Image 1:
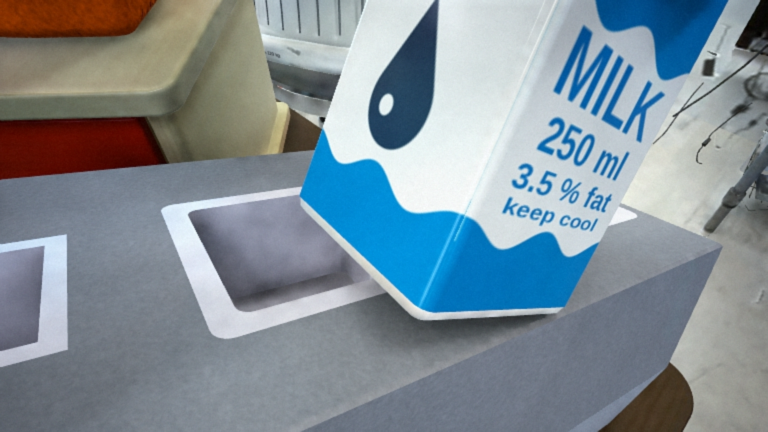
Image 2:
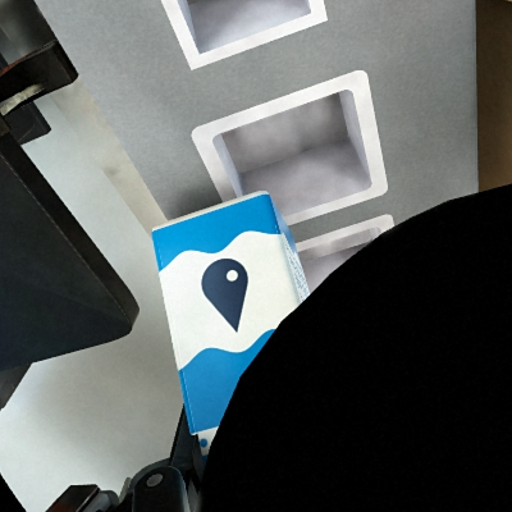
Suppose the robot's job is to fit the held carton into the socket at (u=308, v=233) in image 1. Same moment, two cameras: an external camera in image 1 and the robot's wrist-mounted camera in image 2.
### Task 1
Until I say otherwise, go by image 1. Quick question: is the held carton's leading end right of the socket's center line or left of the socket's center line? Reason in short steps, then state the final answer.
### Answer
Leading end at (425, 262), socket at (308, 233)
Gap along the axis ≈ 6.3 mm
Pushed straight in, it lands at (421, 289)
Its miss has a component of 115.4 px right
Scale that way ≈ 4.69 px/mm
Offset = 115.4 / 4.69 = 24.6 mm
=> Right
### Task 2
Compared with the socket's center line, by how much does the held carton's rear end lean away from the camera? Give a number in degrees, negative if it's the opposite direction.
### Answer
9
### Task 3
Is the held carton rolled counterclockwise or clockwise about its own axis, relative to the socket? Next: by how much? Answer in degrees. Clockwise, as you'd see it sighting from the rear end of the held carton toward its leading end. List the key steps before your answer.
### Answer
Across its leading end, its midline runs from (370, 219) to (501, 322)
Matched to the socket, that would run from (373, 219) to (498, 322)
So it's rolled about 2° counterclockwise
=> 2° counterclockwise
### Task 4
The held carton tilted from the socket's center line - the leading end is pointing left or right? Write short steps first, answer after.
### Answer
Leading end at (425, 262)
30 mm back along its center line: (491, 110)
If it were straight, that would be at (448, 101)
The difference has a component of 50.3 px right
At about 5.96 px/mm, that's 50.3 / 5.96 = 8.4 mm
Its rear end leans asin(8.4 / 30) = 16° that way, so its leading end points left
=> Left
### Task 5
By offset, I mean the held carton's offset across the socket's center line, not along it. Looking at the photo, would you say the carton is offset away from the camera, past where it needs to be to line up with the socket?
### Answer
No
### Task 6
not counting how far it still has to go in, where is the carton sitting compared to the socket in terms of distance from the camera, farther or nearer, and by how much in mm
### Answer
nearer, 19.9 mm
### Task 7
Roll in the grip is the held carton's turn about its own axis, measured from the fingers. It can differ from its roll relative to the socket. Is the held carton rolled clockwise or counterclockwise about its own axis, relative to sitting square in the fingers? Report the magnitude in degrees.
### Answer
2° counterclockwise
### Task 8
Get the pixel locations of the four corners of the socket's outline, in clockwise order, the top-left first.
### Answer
(185, 211), (348, 187), (444, 258), (239, 315)
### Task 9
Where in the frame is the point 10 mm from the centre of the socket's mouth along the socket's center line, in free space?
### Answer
(309, 194)
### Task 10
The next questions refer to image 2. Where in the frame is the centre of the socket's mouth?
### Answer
(297, 164)
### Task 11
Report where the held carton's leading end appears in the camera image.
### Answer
(223, 226)
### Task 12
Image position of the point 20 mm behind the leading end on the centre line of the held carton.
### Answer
(237, 281)
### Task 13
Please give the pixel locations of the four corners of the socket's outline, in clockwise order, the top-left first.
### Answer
(210, 136), (352, 86), (372, 187), (251, 228)
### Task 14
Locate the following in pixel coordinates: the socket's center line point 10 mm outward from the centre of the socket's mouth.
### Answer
(304, 184)
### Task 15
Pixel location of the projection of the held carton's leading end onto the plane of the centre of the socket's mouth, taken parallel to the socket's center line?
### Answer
(221, 213)
